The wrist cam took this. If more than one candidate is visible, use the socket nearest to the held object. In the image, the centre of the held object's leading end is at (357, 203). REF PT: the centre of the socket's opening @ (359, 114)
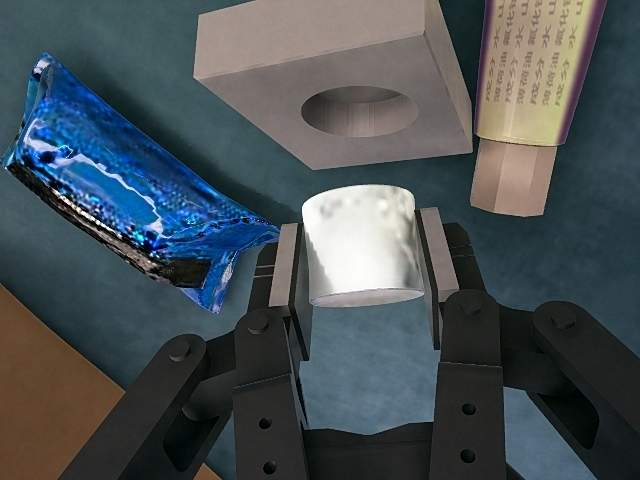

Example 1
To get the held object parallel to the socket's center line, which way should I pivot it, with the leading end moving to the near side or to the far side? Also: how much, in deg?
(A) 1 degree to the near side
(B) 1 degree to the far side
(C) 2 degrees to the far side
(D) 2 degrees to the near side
D
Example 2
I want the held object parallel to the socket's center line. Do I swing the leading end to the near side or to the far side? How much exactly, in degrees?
2 degrees to the near side
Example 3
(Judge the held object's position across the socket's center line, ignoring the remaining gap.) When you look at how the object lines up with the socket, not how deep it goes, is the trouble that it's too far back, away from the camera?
Yes
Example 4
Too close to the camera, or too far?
Too far.
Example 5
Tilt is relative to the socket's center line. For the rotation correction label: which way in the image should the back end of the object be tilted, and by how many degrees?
Left, 6°
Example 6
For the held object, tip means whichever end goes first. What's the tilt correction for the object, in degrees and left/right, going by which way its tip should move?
6° right
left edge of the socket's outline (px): (300, 114)
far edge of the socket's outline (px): (358, 137)
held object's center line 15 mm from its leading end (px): (362, 250)
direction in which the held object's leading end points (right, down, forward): [-0.07, -0.97, 0.24]
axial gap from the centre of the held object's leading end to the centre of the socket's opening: 27 mm
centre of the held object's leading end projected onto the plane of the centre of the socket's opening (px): (359, 122)
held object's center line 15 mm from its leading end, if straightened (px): (356, 251)
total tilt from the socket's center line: 7 degrees
